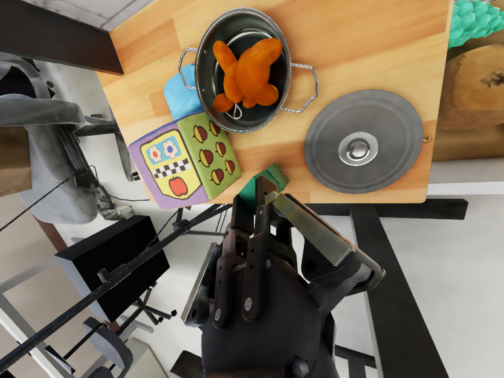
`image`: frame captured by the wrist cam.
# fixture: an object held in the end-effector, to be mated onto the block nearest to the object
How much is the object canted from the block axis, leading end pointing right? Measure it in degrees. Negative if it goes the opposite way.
1
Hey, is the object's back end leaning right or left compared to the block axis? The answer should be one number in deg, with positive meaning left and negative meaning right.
1
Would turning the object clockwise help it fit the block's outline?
Yes.
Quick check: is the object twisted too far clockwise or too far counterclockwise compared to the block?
counterclockwise
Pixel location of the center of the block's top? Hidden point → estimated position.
[266, 186]
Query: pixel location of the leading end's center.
[265, 188]
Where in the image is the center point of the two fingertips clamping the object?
[255, 192]
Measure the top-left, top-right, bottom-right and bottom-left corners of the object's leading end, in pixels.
[263, 169], [283, 188], [266, 205], [247, 187]
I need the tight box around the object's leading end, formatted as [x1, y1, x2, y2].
[247, 169, 283, 205]
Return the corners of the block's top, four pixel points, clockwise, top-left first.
[248, 183], [266, 168], [284, 189], [265, 203]
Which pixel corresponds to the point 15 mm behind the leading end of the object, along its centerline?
[259, 192]
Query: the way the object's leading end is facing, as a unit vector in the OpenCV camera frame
[0.41, -0.32, 0.86]
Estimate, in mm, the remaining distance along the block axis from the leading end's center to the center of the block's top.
3.2 mm
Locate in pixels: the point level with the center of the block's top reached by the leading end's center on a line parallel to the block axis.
[265, 187]
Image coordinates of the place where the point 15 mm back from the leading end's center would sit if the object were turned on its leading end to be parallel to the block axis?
[260, 193]
